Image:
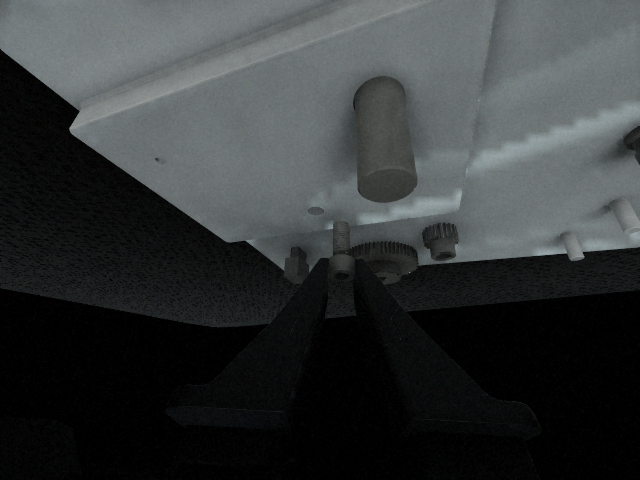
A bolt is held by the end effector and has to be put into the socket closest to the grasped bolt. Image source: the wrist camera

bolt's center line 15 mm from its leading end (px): (341, 251)
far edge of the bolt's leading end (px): (340, 230)
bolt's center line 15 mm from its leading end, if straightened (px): (341, 252)
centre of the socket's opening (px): (315, 211)
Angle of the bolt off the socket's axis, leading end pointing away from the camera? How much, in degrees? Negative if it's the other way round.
7
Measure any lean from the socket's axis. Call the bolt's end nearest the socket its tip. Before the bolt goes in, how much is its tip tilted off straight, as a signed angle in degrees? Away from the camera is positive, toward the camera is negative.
+7°
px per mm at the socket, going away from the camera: 1.0
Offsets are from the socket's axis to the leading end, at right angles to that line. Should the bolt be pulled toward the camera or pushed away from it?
pushed
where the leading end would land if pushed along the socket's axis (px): (341, 202)
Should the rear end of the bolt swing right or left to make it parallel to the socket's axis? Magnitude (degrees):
0 deg
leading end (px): (341, 225)
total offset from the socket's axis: 16.8 mm
